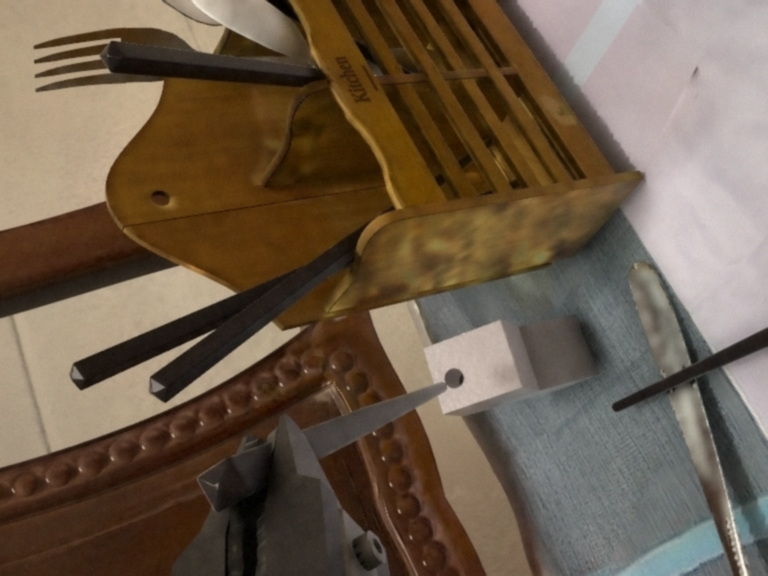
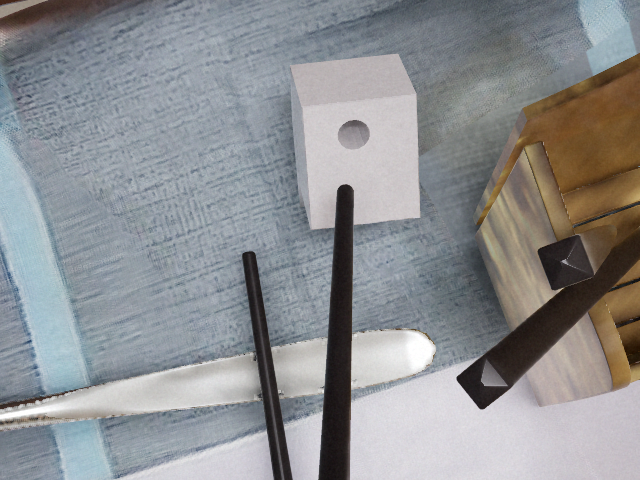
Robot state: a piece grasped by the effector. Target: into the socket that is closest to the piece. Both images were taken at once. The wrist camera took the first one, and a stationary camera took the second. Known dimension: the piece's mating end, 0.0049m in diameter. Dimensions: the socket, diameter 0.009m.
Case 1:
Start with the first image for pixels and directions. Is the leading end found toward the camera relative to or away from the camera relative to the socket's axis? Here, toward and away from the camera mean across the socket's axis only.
Toward
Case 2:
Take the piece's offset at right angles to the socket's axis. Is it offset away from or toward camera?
Toward
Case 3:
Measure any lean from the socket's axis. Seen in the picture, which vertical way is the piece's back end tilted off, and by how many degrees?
Down, 5°
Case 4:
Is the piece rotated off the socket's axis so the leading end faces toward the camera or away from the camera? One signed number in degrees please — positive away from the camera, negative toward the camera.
12
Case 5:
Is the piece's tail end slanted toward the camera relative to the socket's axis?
Yes
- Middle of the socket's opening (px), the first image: (454, 378)
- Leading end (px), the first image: (442, 387)
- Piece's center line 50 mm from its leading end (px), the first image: (421, 396)
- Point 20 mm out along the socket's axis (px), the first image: (439, 375)
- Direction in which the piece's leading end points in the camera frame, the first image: [0.21, 0.04, 0.98]
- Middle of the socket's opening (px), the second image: (353, 134)
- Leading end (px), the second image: (345, 189)
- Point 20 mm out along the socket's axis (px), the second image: (364, 166)
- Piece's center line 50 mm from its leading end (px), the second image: (340, 314)
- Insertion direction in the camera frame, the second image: [-0.12, -0.49, 0.86]
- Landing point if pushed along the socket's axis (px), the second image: (331, 144)
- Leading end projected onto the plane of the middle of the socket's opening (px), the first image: (462, 390)
